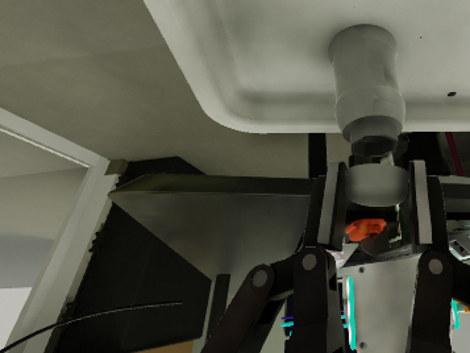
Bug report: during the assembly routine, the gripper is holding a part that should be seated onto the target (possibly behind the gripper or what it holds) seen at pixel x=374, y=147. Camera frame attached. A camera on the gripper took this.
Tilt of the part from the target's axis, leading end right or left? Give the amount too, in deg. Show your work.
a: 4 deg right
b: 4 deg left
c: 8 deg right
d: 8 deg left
Leading end at [377, 175]
10 mm back along its center line: [376, 195]
If it were straight, that would be at [379, 195]
The difference has a component of 3.1 px left
At about 2.16 px/mm, that's 3.1 / 2.16 = 1.4 mm
Its back end leans asin(1.4 / 10) = 8° that way, so its leading end points right
Answer: c
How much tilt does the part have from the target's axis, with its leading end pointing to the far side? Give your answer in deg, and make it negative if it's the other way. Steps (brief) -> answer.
If it were straight, the part would be seen about 69° from end-on
It's seen about 72° from end-on
Its back end leans 72 - 69 = 3° to the far side, so its leading end points to the near side
Answer: -3
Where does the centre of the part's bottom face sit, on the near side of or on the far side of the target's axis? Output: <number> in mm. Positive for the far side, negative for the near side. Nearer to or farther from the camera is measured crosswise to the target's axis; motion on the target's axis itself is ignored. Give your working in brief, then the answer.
Leading end at [377, 175], target at [374, 147]
Gap along the axis ≈ 14.3 mm
Pushed straight on, it lands at [373, 148]
Its miss has a component of 1.5 px to the far side
Scale that way ≈ 0.9 px/mm
Offset = 1.5 / 0.9 = 1.7 mm
Answer: +1.7
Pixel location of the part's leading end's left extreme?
[345, 174]
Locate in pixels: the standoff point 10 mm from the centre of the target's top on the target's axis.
[376, 165]
